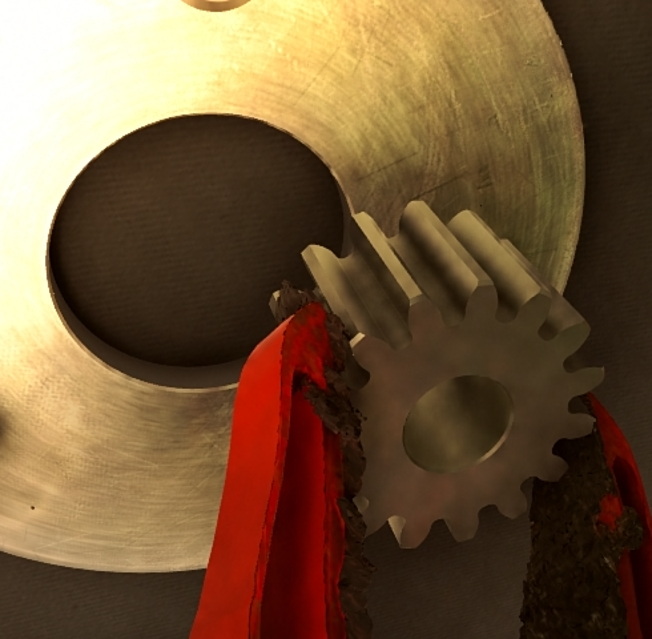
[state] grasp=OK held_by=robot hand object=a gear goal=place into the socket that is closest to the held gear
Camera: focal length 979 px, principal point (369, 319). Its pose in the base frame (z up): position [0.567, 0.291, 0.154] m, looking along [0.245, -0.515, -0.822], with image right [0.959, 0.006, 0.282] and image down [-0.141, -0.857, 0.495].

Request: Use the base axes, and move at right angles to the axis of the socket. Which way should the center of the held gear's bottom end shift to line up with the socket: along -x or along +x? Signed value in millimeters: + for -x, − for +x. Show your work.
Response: Move right ≈ -22.6 mm, along [0.94, 0.34, 0.00]
Move to the far side ≈ -10.1 mm, along [0.34, -0.94, 0.00]
x: -22.6 × 0.94 + -10.1 × 0.34 = -24.7 mm
Final answer: 24.7

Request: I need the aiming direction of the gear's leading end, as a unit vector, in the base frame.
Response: [-0.01, 0.00, -1.00]

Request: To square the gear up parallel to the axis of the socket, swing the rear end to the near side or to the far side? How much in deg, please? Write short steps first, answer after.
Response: Leading end at (397, 329)
20 mm back along its center line: (444, 403)
If it were straight, that would be at (443, 403)
The difference has a component of 0.1 px to the far side
At about 5.65 px/mm, that's 0.1 / 5.65 = 0.0 mm
Its rear end leans asin(0.0 / 20) = 0° that way
Final answer: 0°

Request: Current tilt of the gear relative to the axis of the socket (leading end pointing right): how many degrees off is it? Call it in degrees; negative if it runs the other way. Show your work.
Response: Leading end at (397, 329)
20 mm back along its center line: (444, 403)
If it were straight, that would be at (443, 403)
The difference has a component of 1.9 px right
At about 7.39 px/mm, that's 1.9 / 7.39 = 0.3 mm
Its rear end leans asin(0.3 / 20) = 1° that way, so its leading end points left
Final answer: -1

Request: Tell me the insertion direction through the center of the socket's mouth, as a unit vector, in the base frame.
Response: [0.00, 0.00, -1.00]

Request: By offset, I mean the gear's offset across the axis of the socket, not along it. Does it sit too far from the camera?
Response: Yes.

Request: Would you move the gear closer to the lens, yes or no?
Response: Yes

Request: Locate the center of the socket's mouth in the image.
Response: (209, 263)

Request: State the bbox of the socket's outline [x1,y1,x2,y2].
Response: [50, 116, 355, 390]

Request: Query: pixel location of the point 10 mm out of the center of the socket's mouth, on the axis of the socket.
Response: (218, 291)

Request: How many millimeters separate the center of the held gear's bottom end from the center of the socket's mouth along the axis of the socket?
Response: 25.8 mm

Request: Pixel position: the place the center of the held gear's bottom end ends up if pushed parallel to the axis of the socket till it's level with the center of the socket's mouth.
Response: (352, 254)
